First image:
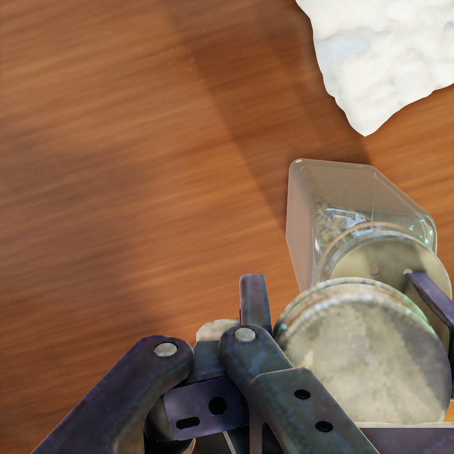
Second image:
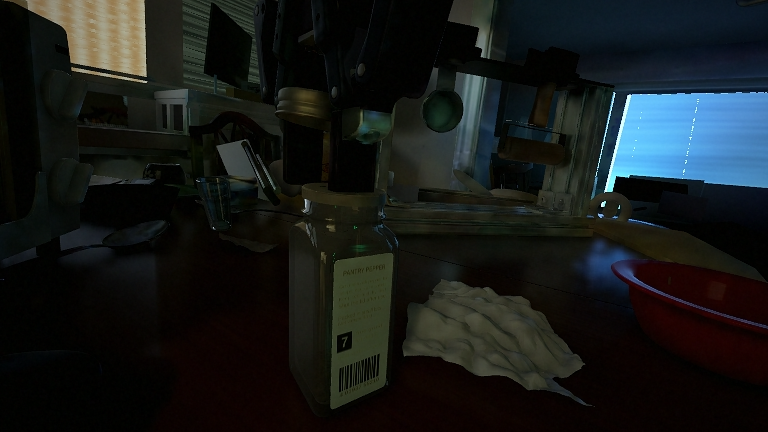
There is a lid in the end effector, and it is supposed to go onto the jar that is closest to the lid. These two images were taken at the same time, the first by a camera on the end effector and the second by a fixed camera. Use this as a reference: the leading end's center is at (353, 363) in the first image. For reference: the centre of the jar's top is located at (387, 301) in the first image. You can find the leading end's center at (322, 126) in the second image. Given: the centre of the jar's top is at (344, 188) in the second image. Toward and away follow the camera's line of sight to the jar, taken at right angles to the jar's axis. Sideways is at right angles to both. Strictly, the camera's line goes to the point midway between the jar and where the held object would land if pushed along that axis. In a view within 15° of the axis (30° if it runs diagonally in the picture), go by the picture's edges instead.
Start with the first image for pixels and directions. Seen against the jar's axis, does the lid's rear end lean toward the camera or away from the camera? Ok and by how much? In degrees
toward, 6 degrees

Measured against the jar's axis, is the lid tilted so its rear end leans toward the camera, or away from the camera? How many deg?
toward, 6 degrees

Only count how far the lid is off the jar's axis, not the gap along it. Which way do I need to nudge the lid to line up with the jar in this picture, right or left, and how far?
Right, 17.2 mm

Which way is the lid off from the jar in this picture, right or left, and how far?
Left, 17.2 mm
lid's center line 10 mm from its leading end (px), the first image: (363, 380)
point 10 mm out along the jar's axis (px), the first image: (397, 315)
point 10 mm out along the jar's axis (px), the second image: (346, 167)
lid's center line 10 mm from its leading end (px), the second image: (325, 105)
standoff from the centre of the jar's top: 28.4 mm
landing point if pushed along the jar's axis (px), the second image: (318, 183)
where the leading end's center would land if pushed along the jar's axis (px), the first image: (331, 314)

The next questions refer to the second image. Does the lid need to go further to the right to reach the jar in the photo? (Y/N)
Y

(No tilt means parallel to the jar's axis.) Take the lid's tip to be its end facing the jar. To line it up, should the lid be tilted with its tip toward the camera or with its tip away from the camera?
Tilt it 4° with its tip away from the camera.

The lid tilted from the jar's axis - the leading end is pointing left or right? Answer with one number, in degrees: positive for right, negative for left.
-5

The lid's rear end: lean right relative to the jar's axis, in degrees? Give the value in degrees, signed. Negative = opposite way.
5
